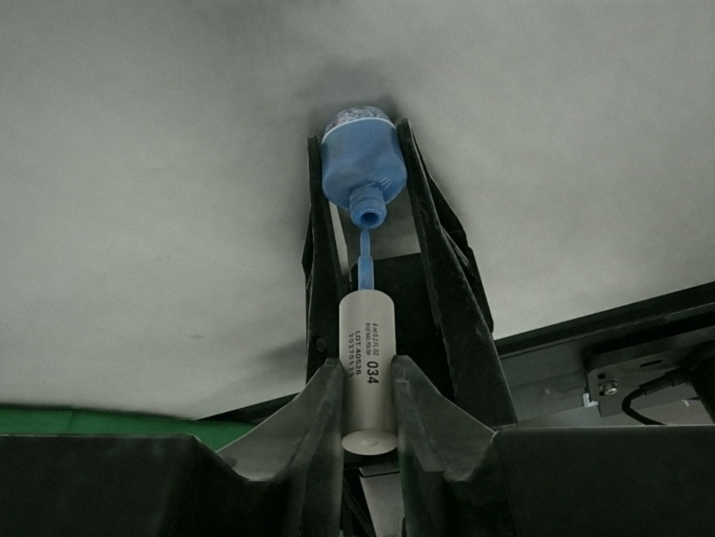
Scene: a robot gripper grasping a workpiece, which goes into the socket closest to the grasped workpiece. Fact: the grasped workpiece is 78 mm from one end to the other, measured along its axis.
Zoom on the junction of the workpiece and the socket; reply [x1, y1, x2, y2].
[280, 200, 410, 330]
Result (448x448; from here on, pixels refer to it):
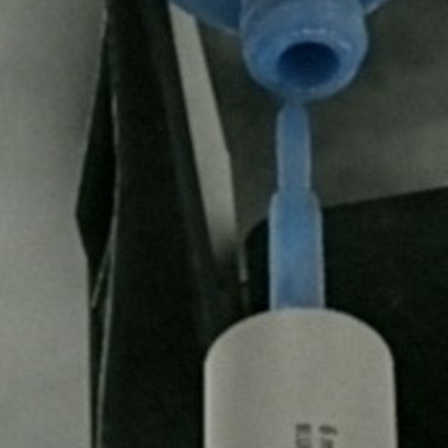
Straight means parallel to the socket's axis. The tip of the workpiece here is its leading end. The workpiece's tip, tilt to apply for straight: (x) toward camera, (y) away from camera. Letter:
x
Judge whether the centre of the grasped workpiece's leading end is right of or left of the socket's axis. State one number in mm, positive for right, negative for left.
-2
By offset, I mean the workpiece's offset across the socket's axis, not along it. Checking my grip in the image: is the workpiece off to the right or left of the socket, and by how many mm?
Left, 2 mm
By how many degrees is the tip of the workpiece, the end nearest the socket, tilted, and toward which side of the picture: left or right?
4° to the right
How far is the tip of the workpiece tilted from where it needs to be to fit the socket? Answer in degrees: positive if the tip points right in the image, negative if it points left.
+4°
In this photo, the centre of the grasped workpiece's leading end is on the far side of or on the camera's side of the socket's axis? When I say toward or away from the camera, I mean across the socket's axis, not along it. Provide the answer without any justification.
Far side
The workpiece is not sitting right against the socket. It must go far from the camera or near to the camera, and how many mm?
Near to the camera, by 4 mm.
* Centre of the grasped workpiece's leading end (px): x=292, y=106
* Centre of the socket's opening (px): x=307, y=64
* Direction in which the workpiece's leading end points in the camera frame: [-0.01, -0.73, 0.68]
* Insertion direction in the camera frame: [-0.09, -0.78, 0.62]
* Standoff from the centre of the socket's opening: 2 mm
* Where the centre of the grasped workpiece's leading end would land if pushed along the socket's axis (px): x=291, y=95
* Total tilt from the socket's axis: 6 degrees
